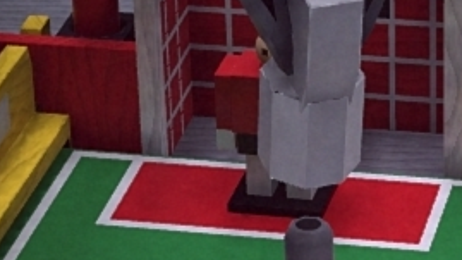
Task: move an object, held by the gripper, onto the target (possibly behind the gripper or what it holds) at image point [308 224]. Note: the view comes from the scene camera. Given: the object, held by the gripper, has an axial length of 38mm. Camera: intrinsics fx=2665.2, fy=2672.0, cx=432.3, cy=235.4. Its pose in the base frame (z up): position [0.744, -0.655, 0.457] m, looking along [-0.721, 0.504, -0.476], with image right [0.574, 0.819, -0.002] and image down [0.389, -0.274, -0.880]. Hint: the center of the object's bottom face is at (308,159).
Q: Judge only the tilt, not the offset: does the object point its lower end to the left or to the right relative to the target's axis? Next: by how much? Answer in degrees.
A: 3 deg left

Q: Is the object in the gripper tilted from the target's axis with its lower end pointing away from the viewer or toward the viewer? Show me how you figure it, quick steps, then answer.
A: If it were straight, the object would be seen about 63° from end-on
It's seen about 53° from end-on
Its top leans 63 - 53 = 10° toward the viewer, so its lower end points away from the viewer
=> Away

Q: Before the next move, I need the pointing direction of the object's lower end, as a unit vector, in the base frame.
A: [-0.18, 0.05, -0.98]

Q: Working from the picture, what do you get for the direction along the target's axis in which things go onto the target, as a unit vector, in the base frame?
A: [0.00, 0.00, -1.00]

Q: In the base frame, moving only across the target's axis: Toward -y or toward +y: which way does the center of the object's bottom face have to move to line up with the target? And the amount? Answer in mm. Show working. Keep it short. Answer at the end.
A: Move to the right ≈ -0.3 mm, along [0.53, 0.85, 0.00]
Move away from the viewer ≈ 0.6 mm, along [-0.85, 0.53, 0.00]
y: -0.3 × 0.85 + 0.6 × 0.53 = 0.1 mm
=> 0.1 mm +y

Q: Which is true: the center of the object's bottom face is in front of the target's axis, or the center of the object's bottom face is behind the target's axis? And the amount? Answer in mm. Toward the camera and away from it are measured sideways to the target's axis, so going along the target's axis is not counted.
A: 0.6 mm in front

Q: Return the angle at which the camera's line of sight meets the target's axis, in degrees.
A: 62

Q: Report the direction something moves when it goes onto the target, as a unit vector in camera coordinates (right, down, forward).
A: [0.00, 0.88, 0.48]

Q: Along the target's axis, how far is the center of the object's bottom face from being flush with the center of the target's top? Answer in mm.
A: 12.8 mm

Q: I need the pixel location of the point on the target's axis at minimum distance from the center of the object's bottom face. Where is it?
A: (306,157)

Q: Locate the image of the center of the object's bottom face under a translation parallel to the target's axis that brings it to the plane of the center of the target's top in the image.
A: (310,225)
